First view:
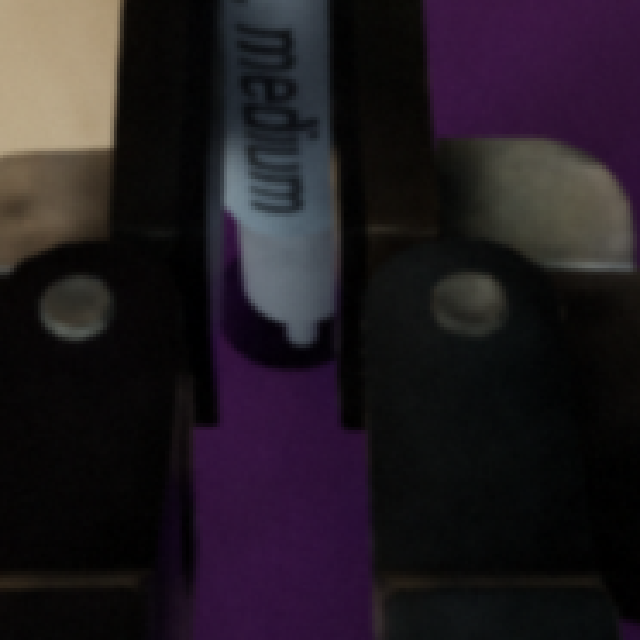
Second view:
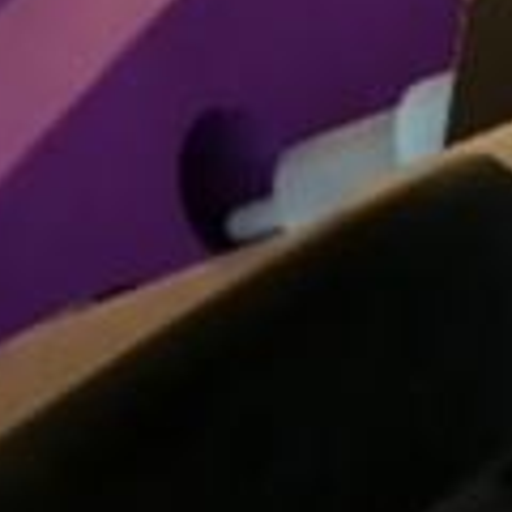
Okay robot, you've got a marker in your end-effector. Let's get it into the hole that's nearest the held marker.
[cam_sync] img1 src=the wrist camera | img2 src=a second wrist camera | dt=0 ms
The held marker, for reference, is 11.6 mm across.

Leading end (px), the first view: (302, 339)
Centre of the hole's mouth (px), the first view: (293, 301)
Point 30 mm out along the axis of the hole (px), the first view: (268, 99)
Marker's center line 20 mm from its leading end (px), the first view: (293, 198)
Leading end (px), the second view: (230, 228)
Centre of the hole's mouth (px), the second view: (238, 184)
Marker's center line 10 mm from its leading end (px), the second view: (321, 196)
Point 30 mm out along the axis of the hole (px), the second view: (509, 95)
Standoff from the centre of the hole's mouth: 0 mm
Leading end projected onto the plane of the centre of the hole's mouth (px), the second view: (228, 228)
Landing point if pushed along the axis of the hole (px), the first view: (302, 340)

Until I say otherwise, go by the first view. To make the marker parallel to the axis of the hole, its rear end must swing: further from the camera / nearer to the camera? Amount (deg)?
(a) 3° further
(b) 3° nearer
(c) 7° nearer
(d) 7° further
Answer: b

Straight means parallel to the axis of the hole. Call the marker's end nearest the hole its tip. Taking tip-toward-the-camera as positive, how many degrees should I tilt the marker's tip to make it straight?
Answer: -3 degrees

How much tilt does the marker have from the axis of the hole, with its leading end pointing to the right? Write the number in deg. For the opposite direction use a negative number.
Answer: -2

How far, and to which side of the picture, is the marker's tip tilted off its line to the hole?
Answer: 2° to the left

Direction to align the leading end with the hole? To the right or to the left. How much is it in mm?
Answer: 0 mm

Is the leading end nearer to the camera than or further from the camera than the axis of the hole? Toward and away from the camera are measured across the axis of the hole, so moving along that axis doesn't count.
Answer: Nearer

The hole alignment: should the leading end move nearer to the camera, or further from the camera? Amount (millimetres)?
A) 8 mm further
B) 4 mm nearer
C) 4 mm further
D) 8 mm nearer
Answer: C
